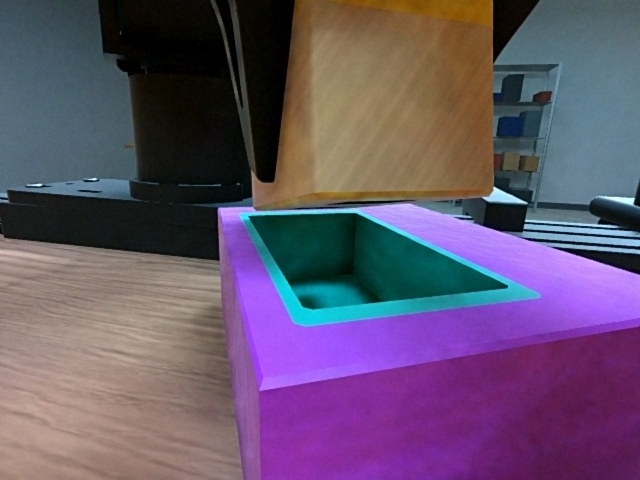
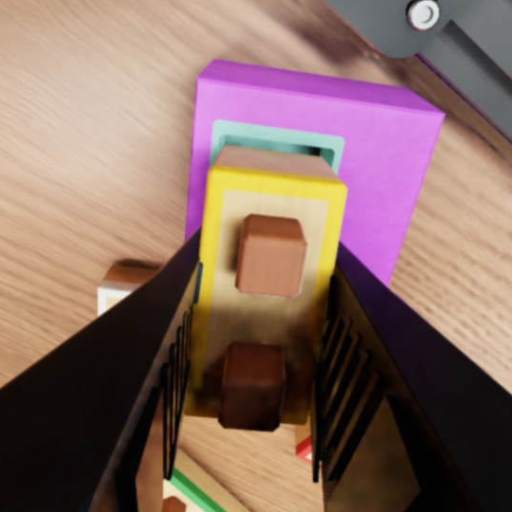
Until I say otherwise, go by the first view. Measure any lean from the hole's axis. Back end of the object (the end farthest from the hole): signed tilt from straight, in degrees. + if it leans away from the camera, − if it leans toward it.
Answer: 11°

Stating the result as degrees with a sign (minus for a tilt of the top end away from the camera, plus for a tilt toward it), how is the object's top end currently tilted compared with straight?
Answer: -11°

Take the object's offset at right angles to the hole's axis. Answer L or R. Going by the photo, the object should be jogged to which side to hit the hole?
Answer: R

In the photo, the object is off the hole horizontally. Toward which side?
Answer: The left side

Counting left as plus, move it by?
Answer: -0.8 mm

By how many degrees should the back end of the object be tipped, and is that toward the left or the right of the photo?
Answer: 4°, toward the right.

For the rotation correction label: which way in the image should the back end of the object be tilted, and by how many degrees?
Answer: Right, 4°
